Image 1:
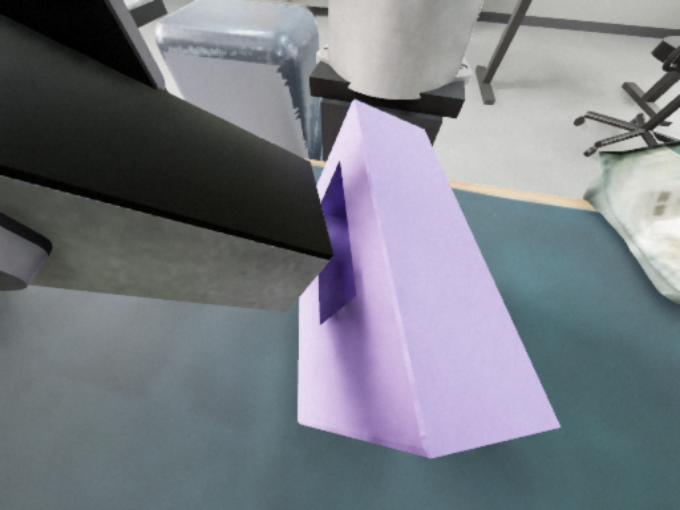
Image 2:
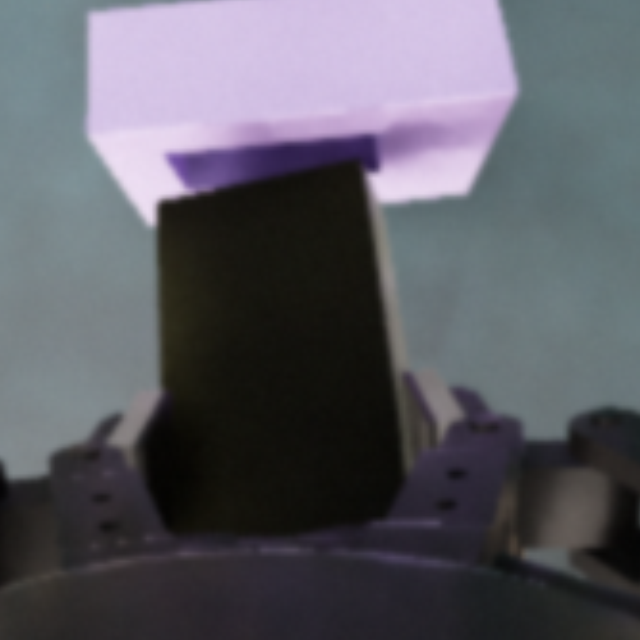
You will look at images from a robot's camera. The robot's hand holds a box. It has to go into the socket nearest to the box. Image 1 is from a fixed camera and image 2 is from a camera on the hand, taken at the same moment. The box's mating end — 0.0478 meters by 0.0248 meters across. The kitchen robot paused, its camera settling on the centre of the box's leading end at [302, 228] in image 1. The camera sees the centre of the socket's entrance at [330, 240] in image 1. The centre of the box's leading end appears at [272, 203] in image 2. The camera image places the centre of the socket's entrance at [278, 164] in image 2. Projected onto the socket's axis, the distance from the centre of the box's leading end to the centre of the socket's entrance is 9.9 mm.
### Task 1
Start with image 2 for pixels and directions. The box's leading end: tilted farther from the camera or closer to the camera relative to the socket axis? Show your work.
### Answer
If it were straight, the box would be seen about 73° from end-on
It's seen about 62° from end-on
Its rear end leans 73 - 62 = 11° closer to the camera, so its leading end points farther from the camera
Final answer: Farther
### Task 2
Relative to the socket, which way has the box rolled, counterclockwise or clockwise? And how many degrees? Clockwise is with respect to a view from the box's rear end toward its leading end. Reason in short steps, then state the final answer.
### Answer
Across its leading end, its midline runs from [177, 222] to [372, 182]
Matched to the socket, that would run from [170, 211] to [375, 194]
So it's rolled about 14° counterclockwise
Final answer: Counterclockwise, 14°
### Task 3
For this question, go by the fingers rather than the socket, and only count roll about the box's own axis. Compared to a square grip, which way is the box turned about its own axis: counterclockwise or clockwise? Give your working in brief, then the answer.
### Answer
Across its leading end, its midline runs from [177, 222] to [372, 182]
Square in the fingers, that would run from [170, 212] to [375, 194]
So it's rolled about 14° counterclockwise
Final answer: Counterclockwise
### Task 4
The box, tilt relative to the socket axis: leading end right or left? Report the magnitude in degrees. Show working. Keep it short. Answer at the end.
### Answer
Leading end at [272, 203]
50 mm back along its center line: [288, 415]
If it were straight, that would be at [292, 420]
The difference has a component of 3.7 px left
At about 4.76 px/mm, that's 3.7 / 4.76 = 0.8 mm
Its rear end leans asin(0.8 / 50) = 1° that way, so its leading end points right
Final answer: Right, 1°
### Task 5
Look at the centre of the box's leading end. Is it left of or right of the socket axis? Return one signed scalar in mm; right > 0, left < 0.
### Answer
-2.1
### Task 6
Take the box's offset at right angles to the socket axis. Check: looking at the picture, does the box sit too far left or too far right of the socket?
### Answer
Too far left
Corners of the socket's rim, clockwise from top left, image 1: [340, 159], [356, 295], [319, 326], [316, 210]
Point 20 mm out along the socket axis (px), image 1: [268, 229]
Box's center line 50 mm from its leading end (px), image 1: [88, 159]
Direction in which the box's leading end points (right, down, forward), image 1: [0.83, 0.24, 0.50]
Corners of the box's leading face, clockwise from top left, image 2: [156, 199], [361, 156], [383, 206], [196, 243]
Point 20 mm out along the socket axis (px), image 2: [285, 245]
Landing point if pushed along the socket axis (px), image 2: [268, 163]
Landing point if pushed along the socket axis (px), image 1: [330, 233]
